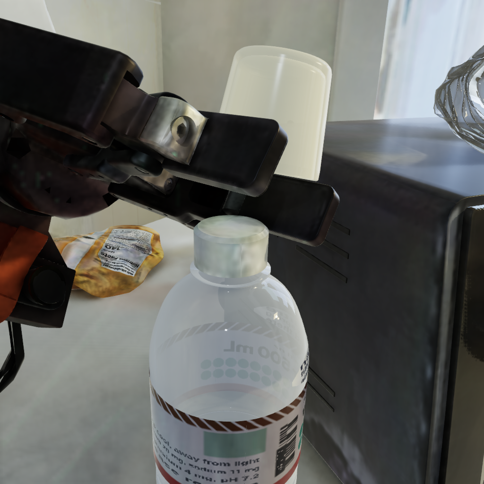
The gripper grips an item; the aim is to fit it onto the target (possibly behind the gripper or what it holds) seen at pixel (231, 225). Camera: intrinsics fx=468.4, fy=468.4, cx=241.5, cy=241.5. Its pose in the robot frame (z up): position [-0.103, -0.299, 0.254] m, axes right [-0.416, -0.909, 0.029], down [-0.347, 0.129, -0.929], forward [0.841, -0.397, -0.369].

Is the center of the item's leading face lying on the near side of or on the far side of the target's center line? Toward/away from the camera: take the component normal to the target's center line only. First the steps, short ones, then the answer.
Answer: Bottom at (262, 171), target at (231, 225)
Gap along the axis ≈ 19.1 mm
Pushed straight on, it lands at (260, 222)
Its miss has a component of 4.1 px to the far side
Scale that way ≈ 0.92 px/mm
Offset = 4.1 / 0.92 = 4.5 mm
Answer: far side

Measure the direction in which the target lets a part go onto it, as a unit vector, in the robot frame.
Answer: [0.00, 0.00, -1.00]

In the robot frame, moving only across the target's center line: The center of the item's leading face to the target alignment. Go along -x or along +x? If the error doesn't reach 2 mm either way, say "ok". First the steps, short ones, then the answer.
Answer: Move right ≈ -10.5 mm, along [-0.43, -0.90, 0.00]
Move to the far side ≈ -4.5 mm, along [0.90, -0.43, 0.00]
x: -10.5 × -0.43 + -4.5 × 0.9 = 0.5 mm
Answer: ok

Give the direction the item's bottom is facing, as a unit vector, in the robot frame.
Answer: [-0.13, 0.23, -0.97]

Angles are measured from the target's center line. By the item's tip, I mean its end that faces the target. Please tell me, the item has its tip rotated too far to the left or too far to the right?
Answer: Too far to the left.

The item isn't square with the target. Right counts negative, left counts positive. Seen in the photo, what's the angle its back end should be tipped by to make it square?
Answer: 9°

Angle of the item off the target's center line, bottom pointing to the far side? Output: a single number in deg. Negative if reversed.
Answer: -12
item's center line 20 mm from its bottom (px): (273, 113)
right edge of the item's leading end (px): (317, 181)
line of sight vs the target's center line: 70°
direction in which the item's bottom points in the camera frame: [-0.18, 0.97, 0.16]
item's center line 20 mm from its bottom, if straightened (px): (265, 112)
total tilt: 15°
